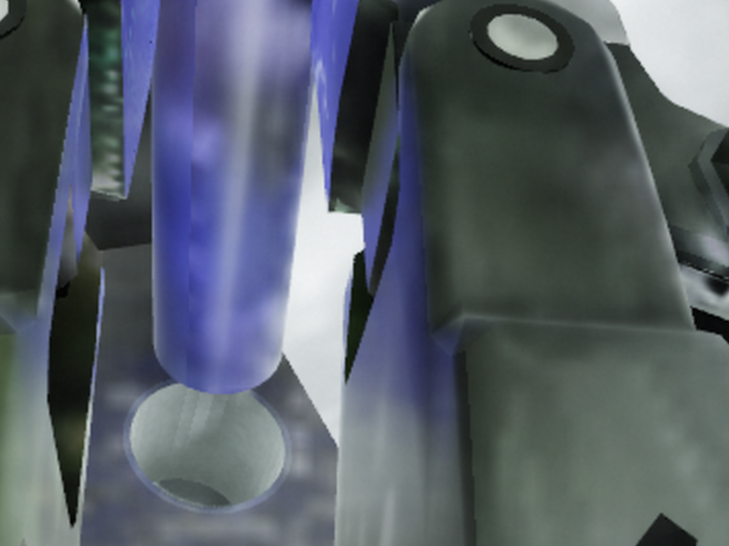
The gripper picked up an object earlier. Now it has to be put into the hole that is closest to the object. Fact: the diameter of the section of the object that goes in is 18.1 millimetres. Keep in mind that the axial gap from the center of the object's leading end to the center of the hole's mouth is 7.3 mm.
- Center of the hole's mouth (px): (208, 441)
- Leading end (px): (218, 345)
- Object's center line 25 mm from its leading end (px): (221, 208)
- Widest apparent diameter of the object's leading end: 128 px
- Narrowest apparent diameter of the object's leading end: 99 px
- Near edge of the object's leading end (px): (204, 396)
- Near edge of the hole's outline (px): (191, 503)
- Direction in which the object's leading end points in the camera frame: [-0.03, 0.78, 0.62]
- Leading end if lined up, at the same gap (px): (217, 408)
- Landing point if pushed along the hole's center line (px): (209, 378)
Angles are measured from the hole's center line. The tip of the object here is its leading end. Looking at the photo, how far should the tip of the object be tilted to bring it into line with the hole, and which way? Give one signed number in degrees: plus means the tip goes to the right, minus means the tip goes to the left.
-9°
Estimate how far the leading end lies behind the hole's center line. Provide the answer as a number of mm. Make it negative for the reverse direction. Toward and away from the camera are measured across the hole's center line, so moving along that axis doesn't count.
10.8
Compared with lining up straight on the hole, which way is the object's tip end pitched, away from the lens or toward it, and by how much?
Away from the lens, 3°
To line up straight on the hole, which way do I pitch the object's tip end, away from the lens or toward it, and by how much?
Toward the lens, 3°
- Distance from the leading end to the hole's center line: 11.1 mm
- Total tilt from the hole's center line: 9°
